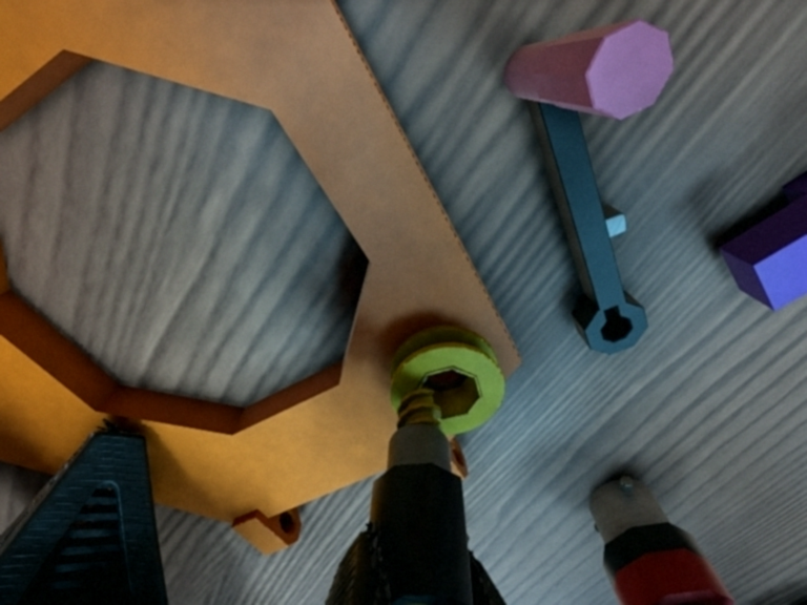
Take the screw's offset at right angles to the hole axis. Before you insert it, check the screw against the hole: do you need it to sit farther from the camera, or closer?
Farther

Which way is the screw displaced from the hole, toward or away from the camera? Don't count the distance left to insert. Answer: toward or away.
toward

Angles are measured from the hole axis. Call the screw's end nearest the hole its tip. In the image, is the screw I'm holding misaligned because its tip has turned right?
Yes

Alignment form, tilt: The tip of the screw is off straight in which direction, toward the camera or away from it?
The tip is off straight by 5° toward the camera.

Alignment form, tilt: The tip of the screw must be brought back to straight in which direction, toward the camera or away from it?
The tip must be brought back 5° away from the camera.

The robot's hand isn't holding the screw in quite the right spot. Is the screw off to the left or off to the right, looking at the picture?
It's off to the left.

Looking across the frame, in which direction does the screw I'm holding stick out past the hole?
To the left.
